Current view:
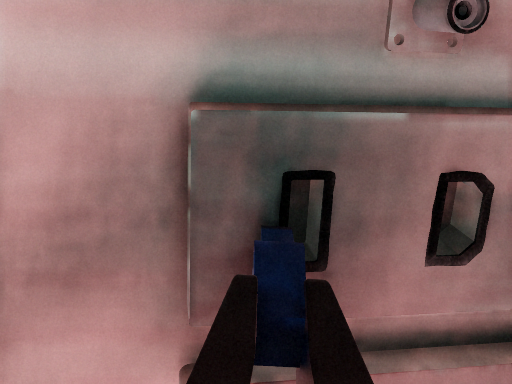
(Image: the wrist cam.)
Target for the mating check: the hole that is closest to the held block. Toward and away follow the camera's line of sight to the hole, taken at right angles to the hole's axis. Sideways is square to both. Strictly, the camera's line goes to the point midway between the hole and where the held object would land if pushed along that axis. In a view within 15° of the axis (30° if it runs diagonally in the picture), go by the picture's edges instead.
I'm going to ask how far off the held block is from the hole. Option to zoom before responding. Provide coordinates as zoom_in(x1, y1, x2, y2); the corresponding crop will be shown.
zoom_in(150, 110, 410, 370)
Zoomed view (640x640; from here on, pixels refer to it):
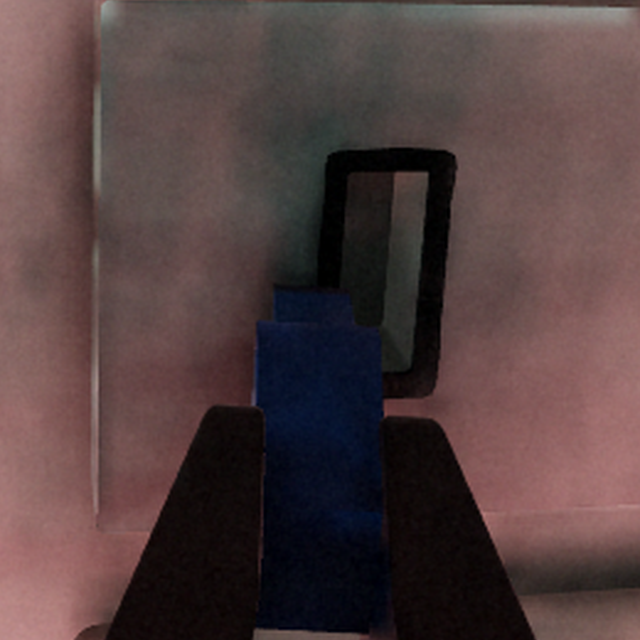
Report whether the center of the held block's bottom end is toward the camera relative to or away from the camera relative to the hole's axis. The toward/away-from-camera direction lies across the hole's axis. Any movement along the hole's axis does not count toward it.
Away
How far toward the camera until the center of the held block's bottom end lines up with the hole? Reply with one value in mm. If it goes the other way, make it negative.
3.0
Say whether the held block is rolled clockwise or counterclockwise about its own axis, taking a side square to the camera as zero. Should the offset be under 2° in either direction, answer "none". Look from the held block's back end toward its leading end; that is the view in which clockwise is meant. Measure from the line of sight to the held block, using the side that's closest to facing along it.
Clockwise
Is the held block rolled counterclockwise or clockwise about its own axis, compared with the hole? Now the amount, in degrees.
1° clockwise
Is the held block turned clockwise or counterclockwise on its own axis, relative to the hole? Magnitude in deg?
1° clockwise
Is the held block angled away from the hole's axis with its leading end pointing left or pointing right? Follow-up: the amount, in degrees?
9° right
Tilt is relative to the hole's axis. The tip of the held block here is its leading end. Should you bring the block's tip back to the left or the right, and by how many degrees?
The left, 9°
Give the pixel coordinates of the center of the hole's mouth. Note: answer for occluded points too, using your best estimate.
[381, 276]
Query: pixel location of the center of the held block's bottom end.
[304, 383]
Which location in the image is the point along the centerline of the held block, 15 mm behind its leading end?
[309, 476]
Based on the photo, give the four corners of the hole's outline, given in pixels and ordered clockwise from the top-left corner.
[347, 170], [432, 170], [413, 375], [332, 378]
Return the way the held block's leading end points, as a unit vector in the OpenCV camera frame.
[0.00, -0.34, 0.94]
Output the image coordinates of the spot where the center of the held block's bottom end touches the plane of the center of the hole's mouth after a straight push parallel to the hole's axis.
[293, 360]
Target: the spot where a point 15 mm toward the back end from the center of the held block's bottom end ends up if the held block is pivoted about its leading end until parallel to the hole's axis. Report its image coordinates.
[344, 472]
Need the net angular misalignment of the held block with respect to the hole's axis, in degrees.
10
